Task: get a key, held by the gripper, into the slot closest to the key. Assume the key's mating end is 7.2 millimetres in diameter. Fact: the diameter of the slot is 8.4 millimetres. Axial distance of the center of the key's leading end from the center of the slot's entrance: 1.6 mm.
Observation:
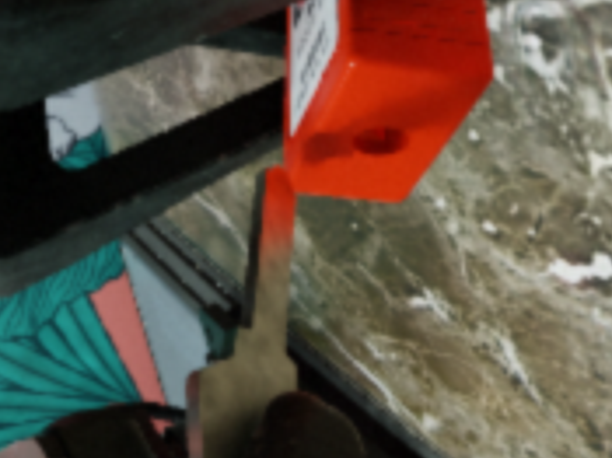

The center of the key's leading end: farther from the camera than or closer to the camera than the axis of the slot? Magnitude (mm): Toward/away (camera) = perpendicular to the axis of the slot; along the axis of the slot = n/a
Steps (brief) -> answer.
Leading end at (277, 170), slot at (381, 141)
Gap along the axis ≈ 1.6 mm
Pushed straight in, it lands at (277, 161)
Its miss has a component of 17.6 px farther from the camera
Scale that way ≈ 3.3 px/mm
Offset = 17.6 / 3.3 = 5.3 mm
Answer: Farther, 5.3 mm
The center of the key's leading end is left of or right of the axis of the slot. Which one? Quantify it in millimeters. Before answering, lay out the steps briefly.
Leading end at (277, 170), slot at (381, 141)
Gap along the axis ≈ 1.6 mm
Pushed straight in, it lands at (277, 161)
Its miss has a component of 103.8 px left
Scale that way ≈ 6.99 px/mm
Offset = 103.8 / 6.99 = 14.8 mm
Answer: Left, 14.8 mm
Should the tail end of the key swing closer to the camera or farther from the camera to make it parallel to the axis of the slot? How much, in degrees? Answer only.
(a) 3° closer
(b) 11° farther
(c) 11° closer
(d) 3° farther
b
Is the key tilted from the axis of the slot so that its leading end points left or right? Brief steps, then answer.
Leading end at (277, 170)
30 mm back along its center line: (261, 351)
If it were straight, that would be at (272, 367)
The difference has a component of 9.4 px left
At about 7.79 px/mm, that's 9.4 / 7.79 = 1.2 mm
Its tail end leans asin(1.2 / 30) = 2° that way, so its leading end points right
Answer: Right
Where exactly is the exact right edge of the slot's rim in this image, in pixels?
(410, 141)
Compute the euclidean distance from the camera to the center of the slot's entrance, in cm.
14.8 cm
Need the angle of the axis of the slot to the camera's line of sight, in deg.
61°
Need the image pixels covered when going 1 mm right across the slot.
7.1
